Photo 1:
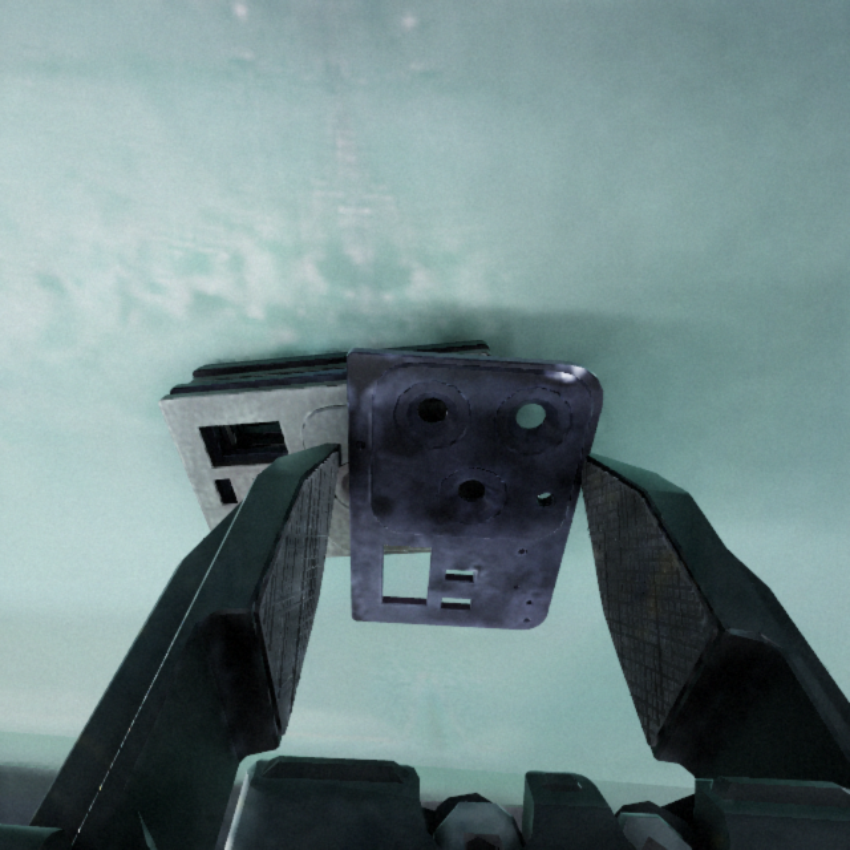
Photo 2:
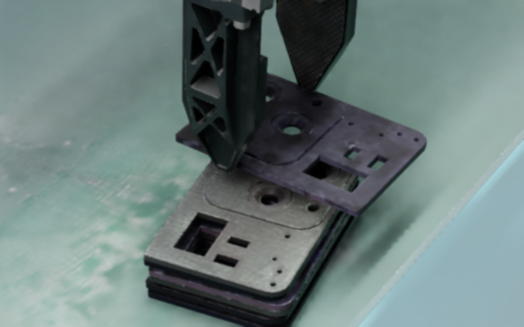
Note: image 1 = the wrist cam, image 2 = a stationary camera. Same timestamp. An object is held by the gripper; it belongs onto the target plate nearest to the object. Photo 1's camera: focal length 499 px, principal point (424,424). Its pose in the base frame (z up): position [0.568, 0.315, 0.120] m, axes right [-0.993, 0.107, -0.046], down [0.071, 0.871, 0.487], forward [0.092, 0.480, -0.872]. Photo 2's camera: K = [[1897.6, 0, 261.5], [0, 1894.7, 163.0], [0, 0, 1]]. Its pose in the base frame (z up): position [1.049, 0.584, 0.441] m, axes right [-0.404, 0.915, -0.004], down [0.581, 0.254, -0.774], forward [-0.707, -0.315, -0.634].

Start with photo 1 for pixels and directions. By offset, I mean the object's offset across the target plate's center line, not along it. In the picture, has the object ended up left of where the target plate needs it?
No
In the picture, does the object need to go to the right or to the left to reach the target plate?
It needs to go to the left.
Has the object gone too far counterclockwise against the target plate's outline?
No
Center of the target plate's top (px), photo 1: (399,486)
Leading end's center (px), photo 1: (460,508)
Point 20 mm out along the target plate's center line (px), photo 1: (391,543)
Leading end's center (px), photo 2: (303,141)
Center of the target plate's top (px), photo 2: (281,179)
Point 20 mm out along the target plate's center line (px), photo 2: (281,134)
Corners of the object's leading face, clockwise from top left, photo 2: (173,140), (253,71), (432,141), (358,218)
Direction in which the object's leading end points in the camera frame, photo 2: [-0.01, 0.79, 0.62]
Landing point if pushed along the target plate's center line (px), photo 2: (303,157)
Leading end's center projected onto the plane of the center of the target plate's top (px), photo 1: (460,489)
